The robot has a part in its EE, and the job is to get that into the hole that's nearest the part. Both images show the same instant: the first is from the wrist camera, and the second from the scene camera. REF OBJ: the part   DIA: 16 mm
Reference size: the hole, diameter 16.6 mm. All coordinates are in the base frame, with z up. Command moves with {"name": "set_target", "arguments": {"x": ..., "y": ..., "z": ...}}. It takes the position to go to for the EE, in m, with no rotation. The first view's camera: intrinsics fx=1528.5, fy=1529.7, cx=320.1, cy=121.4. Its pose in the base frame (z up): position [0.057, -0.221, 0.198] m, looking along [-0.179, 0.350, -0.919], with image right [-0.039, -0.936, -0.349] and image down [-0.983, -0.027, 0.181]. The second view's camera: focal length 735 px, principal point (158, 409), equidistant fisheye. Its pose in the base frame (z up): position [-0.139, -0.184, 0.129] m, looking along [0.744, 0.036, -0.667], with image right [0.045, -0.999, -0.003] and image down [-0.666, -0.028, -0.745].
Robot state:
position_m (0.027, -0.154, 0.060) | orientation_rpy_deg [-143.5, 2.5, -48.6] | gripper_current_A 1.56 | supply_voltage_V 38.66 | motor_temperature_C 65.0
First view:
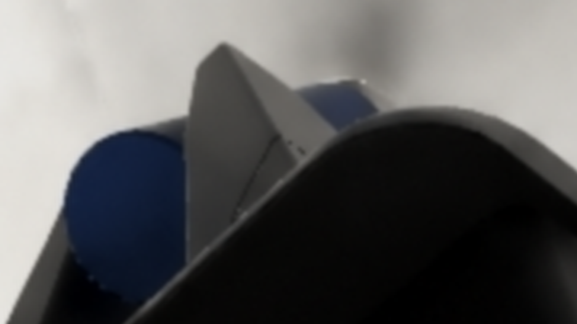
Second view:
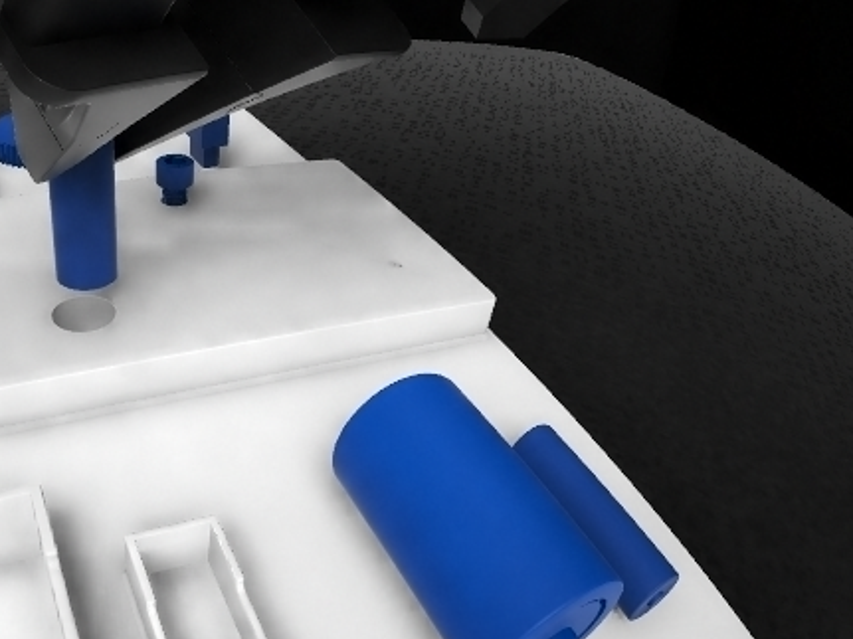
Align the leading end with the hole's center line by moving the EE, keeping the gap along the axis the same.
{"name": "set_target", "arguments": {"x": 0.025, "y": -0.153, "z": 0.060}}
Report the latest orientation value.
[-143.5, 2.5, -48.6]
